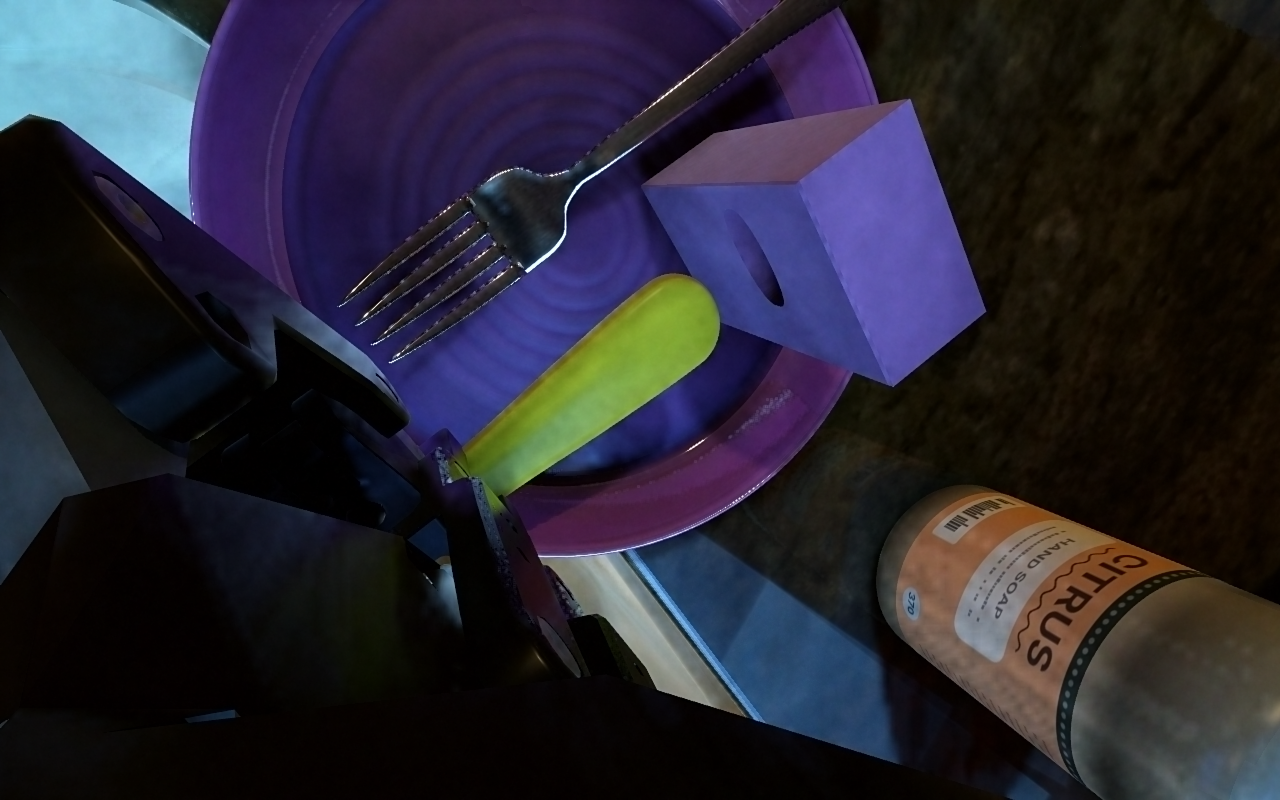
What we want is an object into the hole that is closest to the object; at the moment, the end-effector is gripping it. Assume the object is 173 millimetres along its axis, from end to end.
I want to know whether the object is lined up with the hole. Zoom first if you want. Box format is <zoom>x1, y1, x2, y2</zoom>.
<zoom>410, 50, 930, 570</zoom>
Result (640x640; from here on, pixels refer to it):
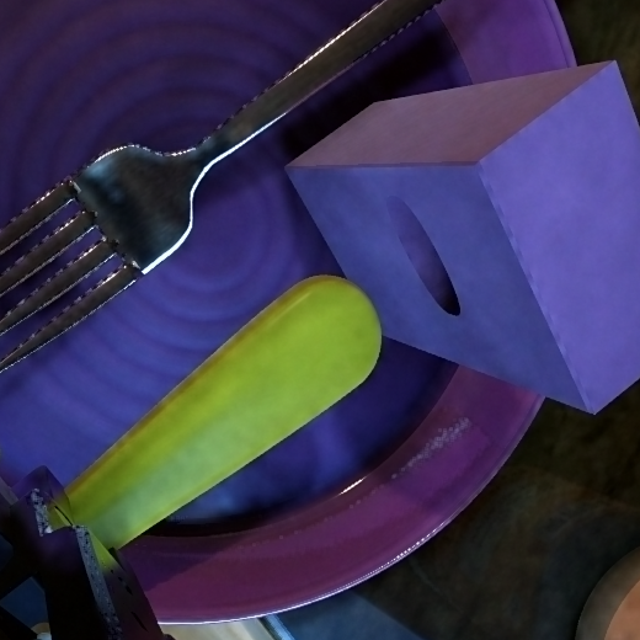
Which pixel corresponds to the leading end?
(370, 302)
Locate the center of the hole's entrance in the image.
(423, 257)
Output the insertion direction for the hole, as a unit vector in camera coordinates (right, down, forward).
[0.79, -0.60, 0.12]
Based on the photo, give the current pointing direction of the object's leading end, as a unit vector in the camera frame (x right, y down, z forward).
[0.78, -0.61, 0.11]
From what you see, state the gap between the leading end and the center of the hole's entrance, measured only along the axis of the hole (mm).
14.2 mm
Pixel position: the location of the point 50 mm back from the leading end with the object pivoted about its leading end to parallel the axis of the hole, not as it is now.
(155, 464)
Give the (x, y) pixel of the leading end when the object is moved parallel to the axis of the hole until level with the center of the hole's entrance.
(428, 258)
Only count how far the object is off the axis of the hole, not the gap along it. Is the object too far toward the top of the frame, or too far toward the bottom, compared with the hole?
Too far toward the bottom
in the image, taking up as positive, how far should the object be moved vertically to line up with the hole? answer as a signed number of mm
+0.7 mm
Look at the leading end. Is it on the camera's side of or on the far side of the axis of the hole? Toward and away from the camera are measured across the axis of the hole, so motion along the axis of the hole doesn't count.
Camera's side
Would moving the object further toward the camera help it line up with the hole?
No
